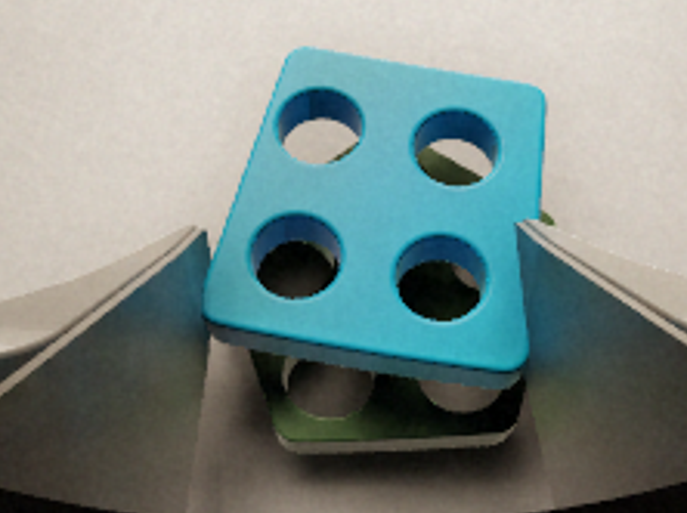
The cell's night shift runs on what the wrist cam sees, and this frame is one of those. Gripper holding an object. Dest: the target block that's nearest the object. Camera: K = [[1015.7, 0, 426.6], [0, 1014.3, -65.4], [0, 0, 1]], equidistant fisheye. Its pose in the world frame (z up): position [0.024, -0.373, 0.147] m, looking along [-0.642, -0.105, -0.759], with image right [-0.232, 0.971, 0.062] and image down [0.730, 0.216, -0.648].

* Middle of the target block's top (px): [391, 287]
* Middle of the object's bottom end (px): [385, 222]
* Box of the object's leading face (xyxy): [201, 70, 548, 393]
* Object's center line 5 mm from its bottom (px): [386, 207]
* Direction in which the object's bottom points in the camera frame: [-0.05, 0.66, 0.75]
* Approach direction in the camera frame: [-0.06, 0.65, 0.76]
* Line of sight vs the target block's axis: 21°
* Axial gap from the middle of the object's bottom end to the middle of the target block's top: 5.6 mm
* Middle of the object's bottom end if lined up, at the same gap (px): [392, 273]
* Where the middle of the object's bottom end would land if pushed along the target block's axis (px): [384, 237]
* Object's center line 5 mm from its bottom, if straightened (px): [386, 207]
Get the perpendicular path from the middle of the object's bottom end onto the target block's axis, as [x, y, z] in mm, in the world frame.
[7.4, 2.8, 0.0]
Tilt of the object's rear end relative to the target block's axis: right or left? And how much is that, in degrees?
Left, 1°
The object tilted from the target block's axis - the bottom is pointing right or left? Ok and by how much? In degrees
Right, 1°
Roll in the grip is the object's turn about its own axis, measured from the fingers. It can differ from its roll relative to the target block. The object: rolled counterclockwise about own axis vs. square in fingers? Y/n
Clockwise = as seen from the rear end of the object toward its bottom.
No
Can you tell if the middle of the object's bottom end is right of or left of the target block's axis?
Left
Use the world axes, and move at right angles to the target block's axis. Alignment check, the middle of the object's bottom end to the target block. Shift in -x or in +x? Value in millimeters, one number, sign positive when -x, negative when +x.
-7.4
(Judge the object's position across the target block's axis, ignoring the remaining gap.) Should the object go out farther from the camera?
No
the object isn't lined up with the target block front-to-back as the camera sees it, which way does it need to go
forward, toward the camera
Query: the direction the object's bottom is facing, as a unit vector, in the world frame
[0.01, 0.01, -1.00]
